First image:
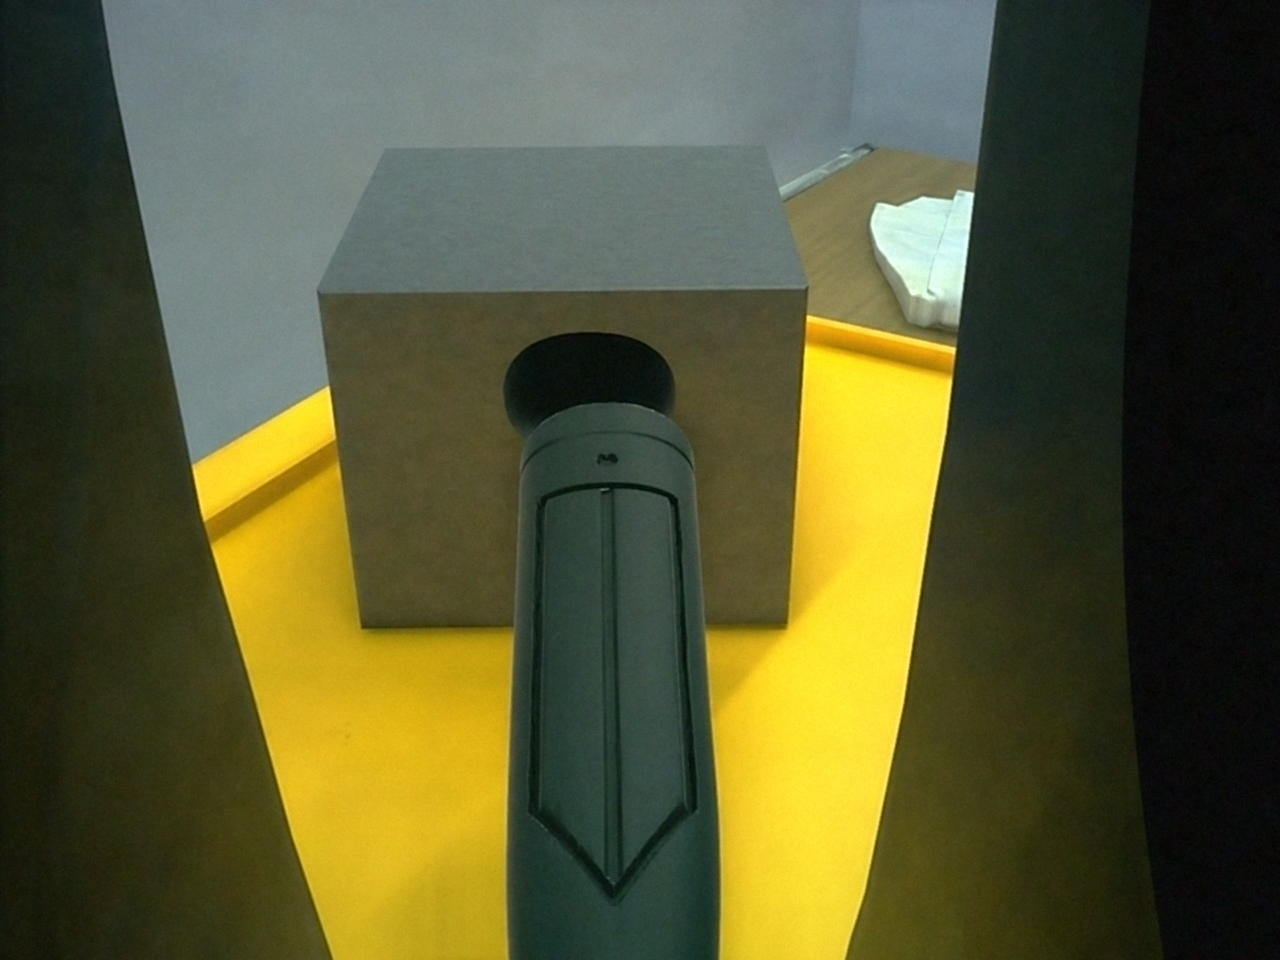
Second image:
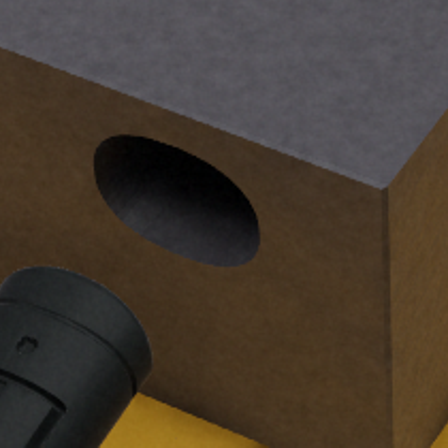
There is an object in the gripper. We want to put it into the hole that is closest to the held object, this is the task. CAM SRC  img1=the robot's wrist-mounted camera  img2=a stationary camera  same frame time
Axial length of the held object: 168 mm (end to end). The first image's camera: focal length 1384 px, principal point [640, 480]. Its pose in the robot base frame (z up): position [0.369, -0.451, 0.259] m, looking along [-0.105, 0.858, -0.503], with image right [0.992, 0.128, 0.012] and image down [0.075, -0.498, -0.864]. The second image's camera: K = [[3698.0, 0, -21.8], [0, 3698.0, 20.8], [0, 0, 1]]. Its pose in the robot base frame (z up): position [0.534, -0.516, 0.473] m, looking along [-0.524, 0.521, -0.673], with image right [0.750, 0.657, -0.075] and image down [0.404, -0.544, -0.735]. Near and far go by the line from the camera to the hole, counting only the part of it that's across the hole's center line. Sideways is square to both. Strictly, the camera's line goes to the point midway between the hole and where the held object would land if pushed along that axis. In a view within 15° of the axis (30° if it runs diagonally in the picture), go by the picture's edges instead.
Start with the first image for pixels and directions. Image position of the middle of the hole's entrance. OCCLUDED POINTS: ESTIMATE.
[589, 395]
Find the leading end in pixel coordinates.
[607, 451]
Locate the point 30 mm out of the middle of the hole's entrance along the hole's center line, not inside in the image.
[584, 524]
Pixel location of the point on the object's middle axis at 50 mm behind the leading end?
[609, 821]
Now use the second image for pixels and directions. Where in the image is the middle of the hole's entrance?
[175, 201]
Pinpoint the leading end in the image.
[89, 309]
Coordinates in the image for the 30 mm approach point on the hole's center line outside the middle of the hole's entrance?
[30, 379]
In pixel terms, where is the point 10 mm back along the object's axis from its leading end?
[41, 378]
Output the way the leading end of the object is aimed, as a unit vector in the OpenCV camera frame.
[0.52, -0.69, 0.50]
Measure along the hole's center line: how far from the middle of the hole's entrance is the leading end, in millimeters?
21 mm
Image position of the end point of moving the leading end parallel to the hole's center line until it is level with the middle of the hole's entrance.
[192, 183]
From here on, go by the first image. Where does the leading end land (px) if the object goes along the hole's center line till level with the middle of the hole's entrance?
[608, 366]
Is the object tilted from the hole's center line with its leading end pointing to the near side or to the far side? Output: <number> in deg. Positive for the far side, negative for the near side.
-7.3
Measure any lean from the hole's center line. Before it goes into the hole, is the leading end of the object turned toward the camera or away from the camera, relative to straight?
toward
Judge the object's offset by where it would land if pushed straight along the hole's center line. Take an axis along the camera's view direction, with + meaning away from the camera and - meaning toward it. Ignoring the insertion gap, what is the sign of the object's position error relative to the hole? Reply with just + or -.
-
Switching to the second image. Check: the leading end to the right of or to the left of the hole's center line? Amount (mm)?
0 mm
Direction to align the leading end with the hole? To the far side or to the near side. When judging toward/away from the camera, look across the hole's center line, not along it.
far side
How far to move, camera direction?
5 mm away from the camera.
